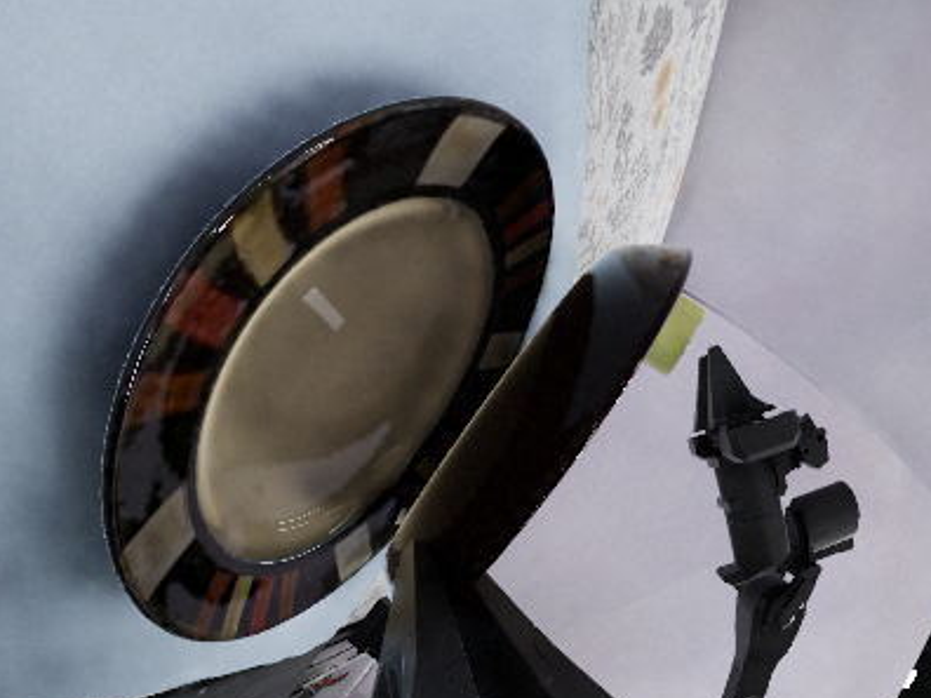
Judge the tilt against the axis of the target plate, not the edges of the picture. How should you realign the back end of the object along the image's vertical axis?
Tilt it up
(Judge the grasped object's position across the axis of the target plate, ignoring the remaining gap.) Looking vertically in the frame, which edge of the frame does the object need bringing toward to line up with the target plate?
The bottom edge
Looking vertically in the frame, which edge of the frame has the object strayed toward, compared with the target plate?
The top edge
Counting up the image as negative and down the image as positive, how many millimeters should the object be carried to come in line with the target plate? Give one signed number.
+24.6 mm
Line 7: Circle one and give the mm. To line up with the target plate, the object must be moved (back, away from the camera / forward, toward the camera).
Forward, toward the camera, 30.4 mm
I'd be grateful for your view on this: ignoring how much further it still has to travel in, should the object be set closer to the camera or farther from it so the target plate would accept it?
closer
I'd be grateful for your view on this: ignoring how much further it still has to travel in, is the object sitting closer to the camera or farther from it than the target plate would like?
farther
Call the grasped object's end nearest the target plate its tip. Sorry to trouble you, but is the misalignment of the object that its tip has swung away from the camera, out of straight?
No
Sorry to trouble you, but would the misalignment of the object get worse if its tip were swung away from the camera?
No
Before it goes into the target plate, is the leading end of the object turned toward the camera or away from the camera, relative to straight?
toward
